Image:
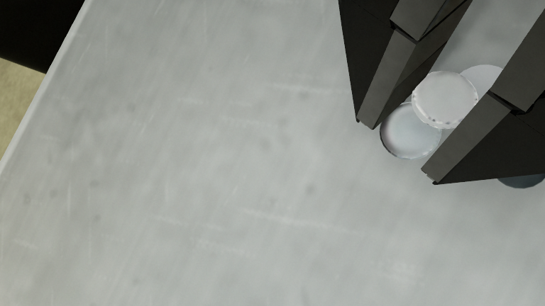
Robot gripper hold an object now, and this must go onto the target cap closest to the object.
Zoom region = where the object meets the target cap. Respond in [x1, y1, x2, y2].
[325, 30, 545, 250]
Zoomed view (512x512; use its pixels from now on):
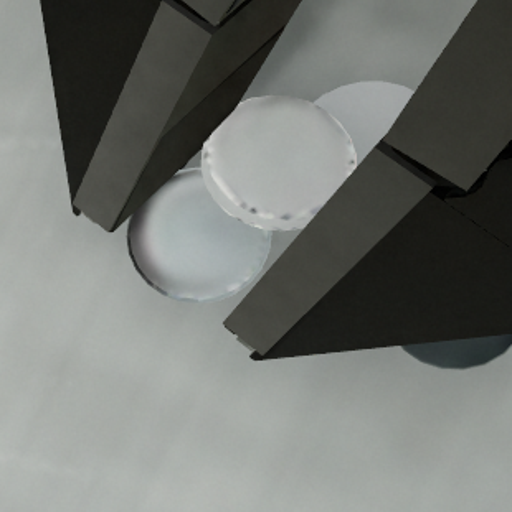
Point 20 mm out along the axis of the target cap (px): [198, 205]
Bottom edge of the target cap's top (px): [200, 302]
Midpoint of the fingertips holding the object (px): [228, 211]
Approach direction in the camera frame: [0.31, 0.12, 0.94]
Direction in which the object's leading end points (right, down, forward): [0.14, 0.34, 0.93]
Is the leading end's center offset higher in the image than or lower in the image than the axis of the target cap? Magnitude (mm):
8 mm higher
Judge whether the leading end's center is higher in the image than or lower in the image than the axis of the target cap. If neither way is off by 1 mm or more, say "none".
Higher
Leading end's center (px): [275, 165]
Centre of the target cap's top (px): [197, 233]
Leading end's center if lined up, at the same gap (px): [197, 229]
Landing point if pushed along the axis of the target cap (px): [273, 171]
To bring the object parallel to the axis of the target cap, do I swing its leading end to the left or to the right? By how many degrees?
9 deg right
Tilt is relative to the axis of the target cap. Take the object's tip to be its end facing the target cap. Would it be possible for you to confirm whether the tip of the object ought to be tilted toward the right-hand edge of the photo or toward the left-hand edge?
It ought to be tilted toward the right-hand edge.
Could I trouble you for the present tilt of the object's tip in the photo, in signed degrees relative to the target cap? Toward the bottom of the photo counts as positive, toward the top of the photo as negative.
+13°
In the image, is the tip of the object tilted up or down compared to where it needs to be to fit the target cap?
down
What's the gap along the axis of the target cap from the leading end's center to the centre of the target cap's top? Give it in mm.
Hard to tell when looking along the axis: probably 0 to 8 mm. A side view would settle it.
